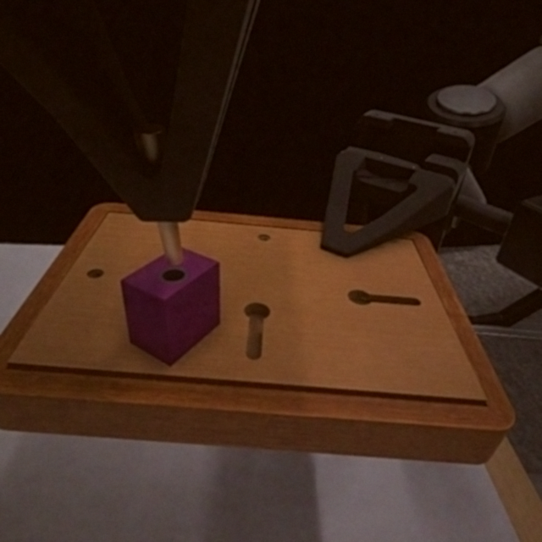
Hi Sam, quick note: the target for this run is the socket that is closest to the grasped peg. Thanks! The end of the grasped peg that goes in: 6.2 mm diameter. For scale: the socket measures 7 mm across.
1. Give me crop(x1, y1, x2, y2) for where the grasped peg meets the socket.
crop(120, 220, 220, 320)
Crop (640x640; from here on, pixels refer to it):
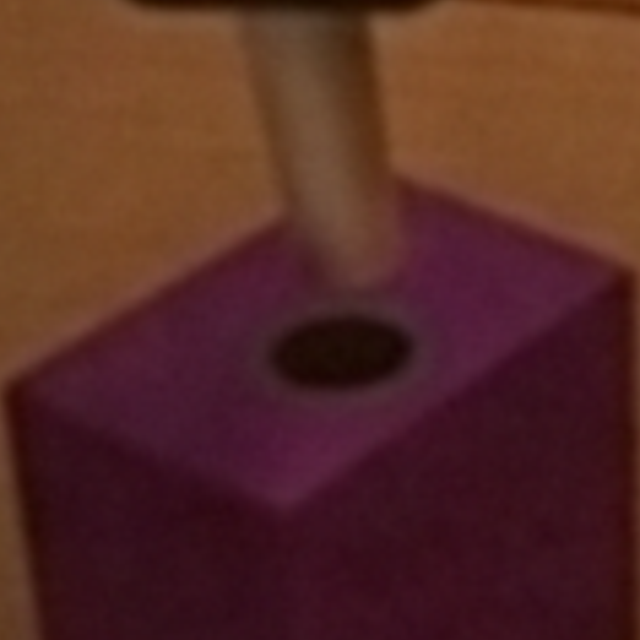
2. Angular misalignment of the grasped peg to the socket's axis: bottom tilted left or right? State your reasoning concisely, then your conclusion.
Bottom at (350, 256)
10 mm back along its center line: (315, 79)
If it were straight, that would be at (336, 71)
The difference has a component of 21.5 px left
At about 22.35 px/mm, that's 21.5 / 22.35 = 1.0 mm
Its back end leans asin(1.0 / 10) = 6° that way, so its bottom points right
=> Right
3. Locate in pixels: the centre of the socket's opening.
(341, 352)
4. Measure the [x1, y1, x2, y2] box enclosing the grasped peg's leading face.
[296, 226, 404, 288]
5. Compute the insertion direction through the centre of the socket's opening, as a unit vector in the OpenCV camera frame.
[-0.05, 0.84, 0.54]
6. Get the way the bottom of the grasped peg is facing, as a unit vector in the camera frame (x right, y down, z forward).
[0.03, 0.80, 0.60]
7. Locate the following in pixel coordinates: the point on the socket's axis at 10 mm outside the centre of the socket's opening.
(327, 175)
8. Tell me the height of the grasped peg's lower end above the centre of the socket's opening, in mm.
5.5
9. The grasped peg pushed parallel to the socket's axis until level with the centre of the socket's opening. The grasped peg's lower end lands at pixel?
(357, 352)
